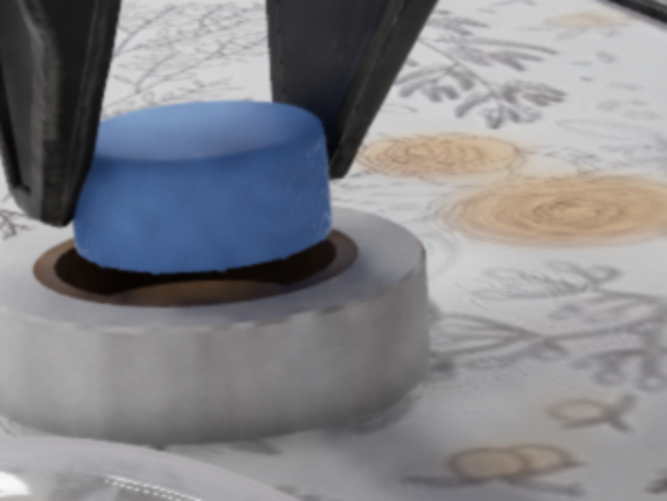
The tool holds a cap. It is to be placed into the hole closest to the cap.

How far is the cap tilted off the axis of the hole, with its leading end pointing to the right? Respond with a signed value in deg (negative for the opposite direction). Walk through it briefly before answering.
Leading end at [203, 236]
10 mm back along its center line: [196, 159]
If it were straight, that would be at [199, 159]
The difference has a component of 2.1 px to the left
At about 8.01 px/mm, that's 2.1 / 8.01 = 0.3 mm
Its upper end leans asin(0.3 / 10) = 2° that way, so its leading end points to the right
Answer: 2
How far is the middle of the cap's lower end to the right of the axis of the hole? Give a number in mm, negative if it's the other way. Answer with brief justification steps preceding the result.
Leading end at [203, 236], hole at [194, 258]
Gap along the axis ≈ 3.3 mm
Pushed straight in, it lands at [205, 261]
Its miss has a component of 10.2 px to the right
Scale that way ≈ 7.92 px/mm
Offset = 10.2 / 7.92 = 1.3 mm
Answer: 1.3
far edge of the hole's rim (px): [192, 220]
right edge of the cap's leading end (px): [333, 225]
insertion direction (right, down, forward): [0.08, 0.97, 0.25]
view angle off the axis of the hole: 74°
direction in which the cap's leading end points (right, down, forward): [0.10, 0.96, 0.25]
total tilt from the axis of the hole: 2°
